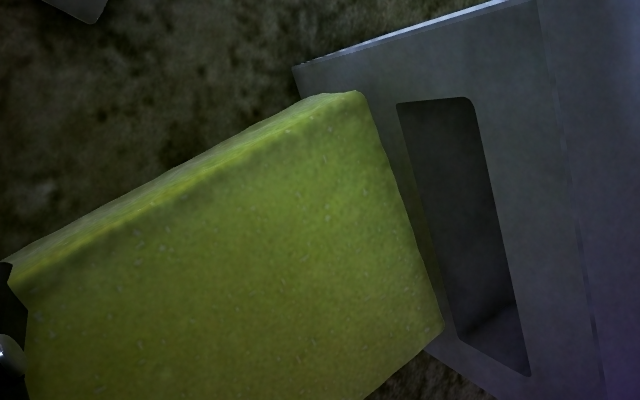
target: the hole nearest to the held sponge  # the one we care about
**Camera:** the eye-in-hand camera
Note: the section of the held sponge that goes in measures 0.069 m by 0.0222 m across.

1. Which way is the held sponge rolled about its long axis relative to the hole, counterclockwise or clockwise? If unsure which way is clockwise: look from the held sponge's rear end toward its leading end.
clockwise
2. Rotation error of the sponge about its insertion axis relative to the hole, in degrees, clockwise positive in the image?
+3
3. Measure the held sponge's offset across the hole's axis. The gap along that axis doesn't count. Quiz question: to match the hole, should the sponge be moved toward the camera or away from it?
Toward it
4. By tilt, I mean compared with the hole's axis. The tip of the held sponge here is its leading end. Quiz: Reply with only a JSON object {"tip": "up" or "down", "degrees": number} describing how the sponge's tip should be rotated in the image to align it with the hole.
{"tip": "down", "degrees": 7}
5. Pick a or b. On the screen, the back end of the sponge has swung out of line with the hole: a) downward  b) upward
a
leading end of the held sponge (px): (386, 211)
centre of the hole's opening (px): (463, 240)
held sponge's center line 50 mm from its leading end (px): (218, 328)
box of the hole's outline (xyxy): [394, 96, 534, 382]
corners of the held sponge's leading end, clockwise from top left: (316, 90), (365, 86), (452, 326), (400, 298)
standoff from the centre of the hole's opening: 12.9 mm
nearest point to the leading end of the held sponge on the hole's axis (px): (425, 263)
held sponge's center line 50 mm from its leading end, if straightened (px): (206, 305)
